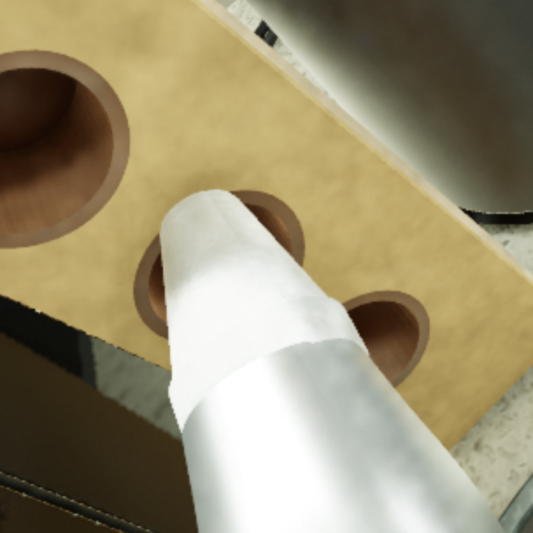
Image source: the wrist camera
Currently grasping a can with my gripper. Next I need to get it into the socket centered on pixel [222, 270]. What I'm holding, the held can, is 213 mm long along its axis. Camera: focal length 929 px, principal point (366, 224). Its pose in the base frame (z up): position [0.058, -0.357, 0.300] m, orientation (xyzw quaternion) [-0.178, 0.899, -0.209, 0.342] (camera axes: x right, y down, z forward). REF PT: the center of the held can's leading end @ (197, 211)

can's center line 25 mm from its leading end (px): (239, 304)
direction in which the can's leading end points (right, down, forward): [-0.43, -0.76, 0.48]
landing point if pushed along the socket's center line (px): (191, 202)
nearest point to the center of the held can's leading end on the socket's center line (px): (228, 280)
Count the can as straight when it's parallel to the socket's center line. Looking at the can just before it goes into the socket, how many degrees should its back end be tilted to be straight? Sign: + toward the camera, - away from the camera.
+19°
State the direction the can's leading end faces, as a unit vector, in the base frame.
[0.77, -0.57, 0.28]
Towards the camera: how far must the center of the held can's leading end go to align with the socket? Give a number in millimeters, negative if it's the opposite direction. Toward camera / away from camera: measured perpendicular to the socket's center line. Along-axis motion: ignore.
-21
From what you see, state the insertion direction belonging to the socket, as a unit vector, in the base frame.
[0.91, -0.42, 0.00]
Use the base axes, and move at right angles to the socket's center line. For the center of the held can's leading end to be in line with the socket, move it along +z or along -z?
-z
